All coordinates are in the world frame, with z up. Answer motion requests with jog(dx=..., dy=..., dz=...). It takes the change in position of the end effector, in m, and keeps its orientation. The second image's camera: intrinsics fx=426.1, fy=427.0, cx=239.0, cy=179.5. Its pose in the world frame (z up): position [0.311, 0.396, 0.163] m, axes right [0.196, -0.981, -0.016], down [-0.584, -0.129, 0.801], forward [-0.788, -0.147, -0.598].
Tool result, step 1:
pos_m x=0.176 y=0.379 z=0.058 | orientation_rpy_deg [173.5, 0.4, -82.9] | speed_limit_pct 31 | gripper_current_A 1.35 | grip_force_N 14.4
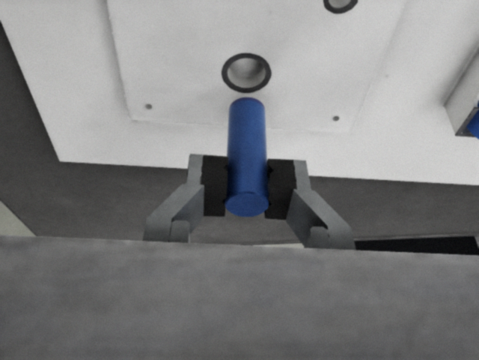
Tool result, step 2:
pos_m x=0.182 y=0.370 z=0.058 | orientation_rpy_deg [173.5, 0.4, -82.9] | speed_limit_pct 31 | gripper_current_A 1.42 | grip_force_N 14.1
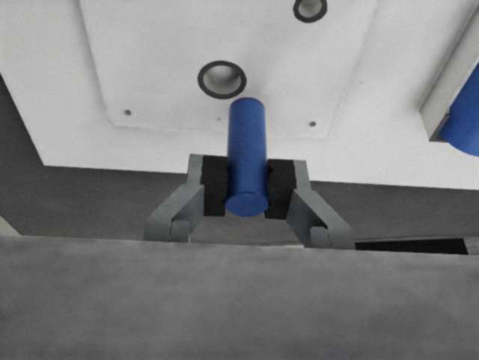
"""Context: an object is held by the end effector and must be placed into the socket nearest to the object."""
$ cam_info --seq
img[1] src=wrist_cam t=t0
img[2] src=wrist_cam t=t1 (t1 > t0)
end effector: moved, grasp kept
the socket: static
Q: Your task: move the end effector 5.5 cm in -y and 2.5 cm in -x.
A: jog(dx=-0.025, dy=-0.055, dz=0.000)
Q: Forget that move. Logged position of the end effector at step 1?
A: x=0.176 y=0.379 z=0.058
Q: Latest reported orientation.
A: [173.5, 0.4, -82.9]
